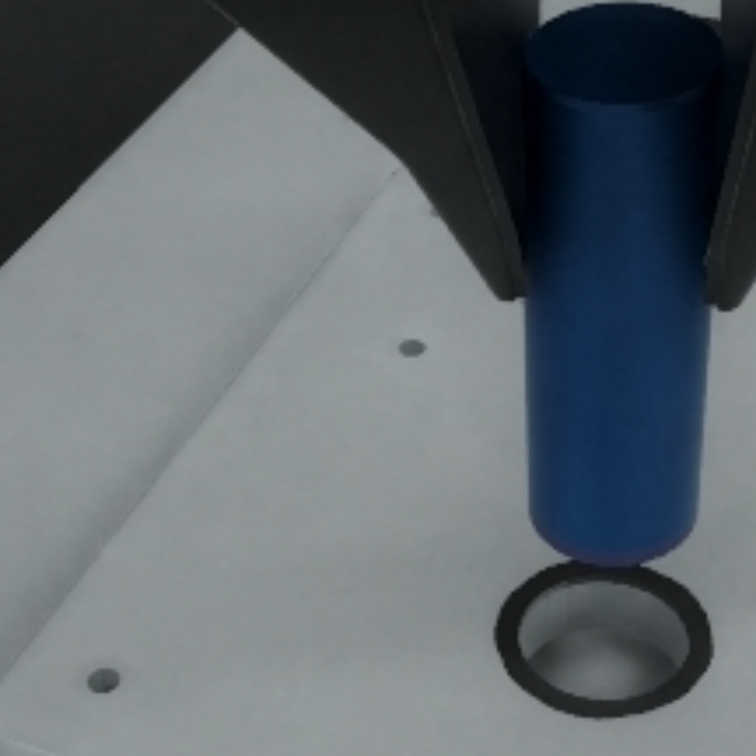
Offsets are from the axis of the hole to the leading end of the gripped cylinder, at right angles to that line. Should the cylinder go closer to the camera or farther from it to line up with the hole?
Closer

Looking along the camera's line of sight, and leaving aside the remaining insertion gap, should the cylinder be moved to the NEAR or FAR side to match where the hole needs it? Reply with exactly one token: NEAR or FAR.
NEAR

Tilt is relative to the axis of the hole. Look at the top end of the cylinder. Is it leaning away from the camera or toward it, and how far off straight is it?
Toward the camera, 3 degrees
